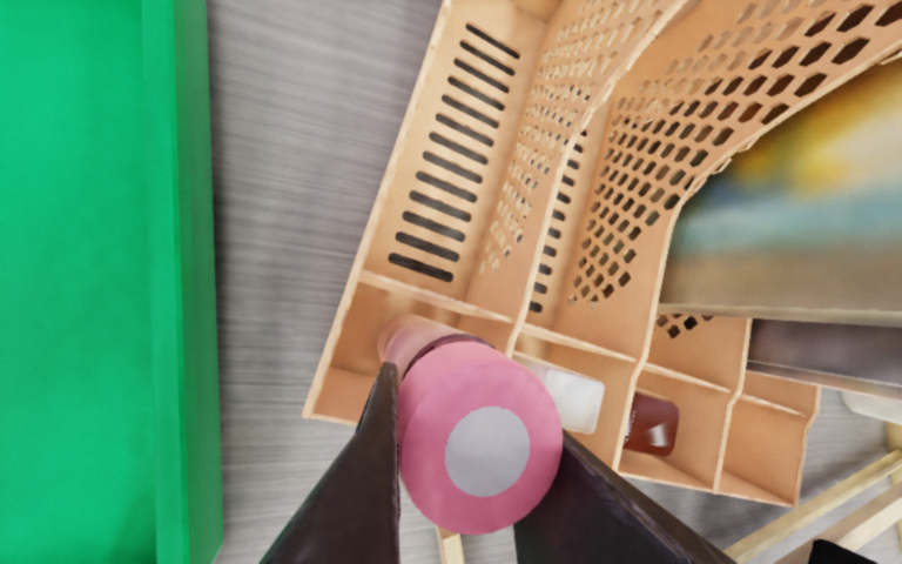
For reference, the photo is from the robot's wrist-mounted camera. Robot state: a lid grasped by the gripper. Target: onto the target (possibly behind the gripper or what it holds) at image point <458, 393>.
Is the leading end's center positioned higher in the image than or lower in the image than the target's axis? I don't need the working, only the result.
Lower
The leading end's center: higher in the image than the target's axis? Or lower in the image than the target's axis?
Lower
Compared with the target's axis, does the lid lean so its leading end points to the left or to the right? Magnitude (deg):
4° right
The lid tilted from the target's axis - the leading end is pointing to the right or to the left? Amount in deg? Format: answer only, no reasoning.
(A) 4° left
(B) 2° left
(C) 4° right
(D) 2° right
C
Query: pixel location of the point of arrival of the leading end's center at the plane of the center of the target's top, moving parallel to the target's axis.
(455, 401)
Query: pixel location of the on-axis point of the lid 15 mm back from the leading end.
(476, 431)
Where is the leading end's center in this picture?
(462, 409)
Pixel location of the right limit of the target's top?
(511, 387)
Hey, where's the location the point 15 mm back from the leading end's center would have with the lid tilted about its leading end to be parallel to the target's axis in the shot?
(480, 429)
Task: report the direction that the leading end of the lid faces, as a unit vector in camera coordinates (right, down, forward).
[-0.22, 0.00, 0.98]
